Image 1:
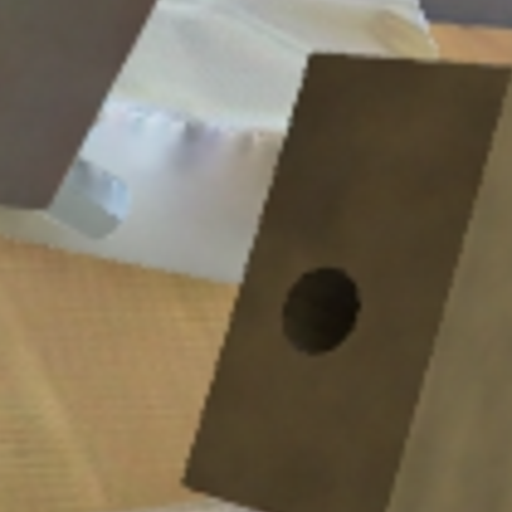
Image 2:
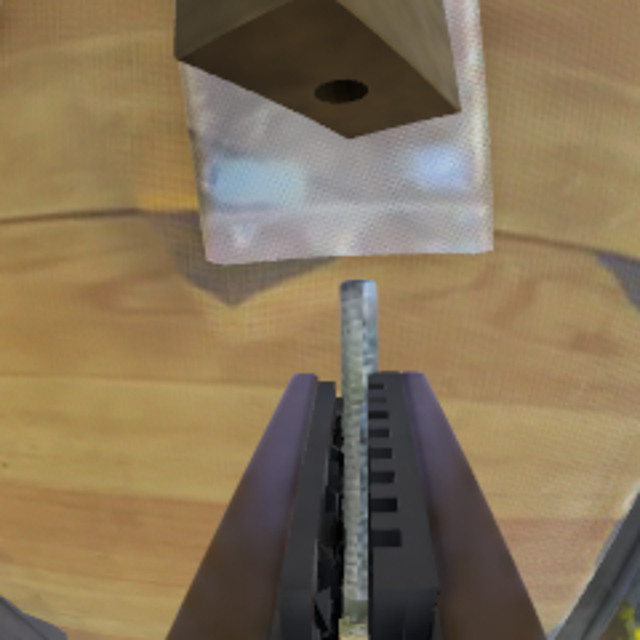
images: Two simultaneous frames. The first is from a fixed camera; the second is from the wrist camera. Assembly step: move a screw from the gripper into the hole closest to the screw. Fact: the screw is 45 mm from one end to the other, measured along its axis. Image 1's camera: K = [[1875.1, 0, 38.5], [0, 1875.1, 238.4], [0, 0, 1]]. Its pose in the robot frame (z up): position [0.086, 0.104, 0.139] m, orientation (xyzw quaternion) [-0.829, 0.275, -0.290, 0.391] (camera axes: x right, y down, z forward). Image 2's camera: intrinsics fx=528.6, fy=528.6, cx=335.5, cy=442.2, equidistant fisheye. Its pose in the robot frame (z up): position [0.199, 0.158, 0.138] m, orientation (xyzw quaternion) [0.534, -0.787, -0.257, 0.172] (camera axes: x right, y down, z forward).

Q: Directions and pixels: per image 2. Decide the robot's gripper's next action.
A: Swing the screw's back end 3° to the right, pivoting on its leading end. Then guide it straight in.
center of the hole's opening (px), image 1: (320, 310)
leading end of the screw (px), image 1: (106, 210)
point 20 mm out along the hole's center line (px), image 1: (164, 234)
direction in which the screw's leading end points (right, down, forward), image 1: [0.66, 0.35, 0.67]
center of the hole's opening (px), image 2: (341, 91)
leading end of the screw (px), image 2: (358, 281)
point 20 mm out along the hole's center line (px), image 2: (353, 231)
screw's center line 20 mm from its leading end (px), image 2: (359, 439)
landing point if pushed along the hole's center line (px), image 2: (342, 92)
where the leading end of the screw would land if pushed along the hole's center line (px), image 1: (319, 313)
